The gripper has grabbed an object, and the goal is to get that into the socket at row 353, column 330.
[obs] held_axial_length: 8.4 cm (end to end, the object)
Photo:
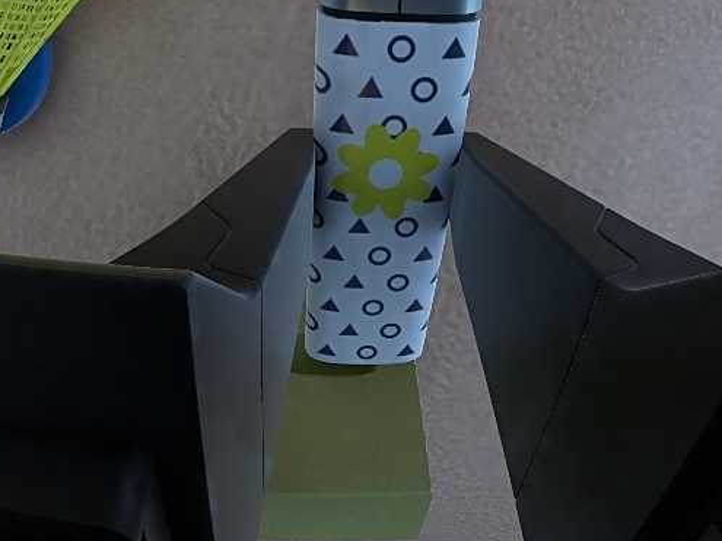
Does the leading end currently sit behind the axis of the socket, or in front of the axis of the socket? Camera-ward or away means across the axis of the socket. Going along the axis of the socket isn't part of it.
In front
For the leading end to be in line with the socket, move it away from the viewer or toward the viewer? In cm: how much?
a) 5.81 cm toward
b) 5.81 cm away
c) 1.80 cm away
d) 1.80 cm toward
c
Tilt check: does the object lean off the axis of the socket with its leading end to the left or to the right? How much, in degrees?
0 deg
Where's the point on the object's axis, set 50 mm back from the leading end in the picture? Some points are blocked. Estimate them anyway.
(388, 122)
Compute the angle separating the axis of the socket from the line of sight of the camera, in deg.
40 deg
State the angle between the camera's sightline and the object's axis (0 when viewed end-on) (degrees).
41 deg
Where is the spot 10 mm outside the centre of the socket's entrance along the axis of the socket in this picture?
(332, 326)
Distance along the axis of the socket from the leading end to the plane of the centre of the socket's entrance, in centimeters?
2.54 cm
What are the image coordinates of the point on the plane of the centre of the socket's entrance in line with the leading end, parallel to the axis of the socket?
(354, 417)
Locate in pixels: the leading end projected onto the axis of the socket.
(335, 278)
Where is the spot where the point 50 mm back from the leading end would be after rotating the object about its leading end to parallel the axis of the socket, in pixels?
(385, 122)
